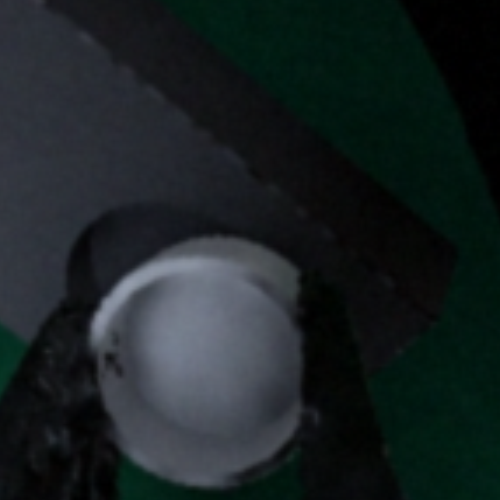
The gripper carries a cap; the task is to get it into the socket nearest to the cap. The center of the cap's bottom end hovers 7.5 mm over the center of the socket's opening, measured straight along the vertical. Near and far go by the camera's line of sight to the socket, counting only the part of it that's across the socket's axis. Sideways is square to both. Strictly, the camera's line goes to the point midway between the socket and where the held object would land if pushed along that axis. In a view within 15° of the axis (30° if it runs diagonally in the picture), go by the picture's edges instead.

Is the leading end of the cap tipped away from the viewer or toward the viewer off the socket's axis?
Away
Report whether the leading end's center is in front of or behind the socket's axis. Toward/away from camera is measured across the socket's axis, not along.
In front
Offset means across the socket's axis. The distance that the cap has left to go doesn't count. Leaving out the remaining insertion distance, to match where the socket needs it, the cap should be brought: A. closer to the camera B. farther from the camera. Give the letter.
B
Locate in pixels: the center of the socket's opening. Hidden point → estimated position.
(176, 310)
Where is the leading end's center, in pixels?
(222, 340)
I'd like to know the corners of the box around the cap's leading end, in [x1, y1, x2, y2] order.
[118, 234, 330, 441]
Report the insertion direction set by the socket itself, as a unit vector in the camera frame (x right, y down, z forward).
[0.32, -0.56, 0.77]
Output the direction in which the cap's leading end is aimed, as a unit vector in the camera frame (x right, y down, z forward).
[0.17, -0.26, 0.95]
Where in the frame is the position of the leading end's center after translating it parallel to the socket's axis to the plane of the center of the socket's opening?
(239, 310)
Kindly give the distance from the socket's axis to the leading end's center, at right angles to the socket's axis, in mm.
9.9
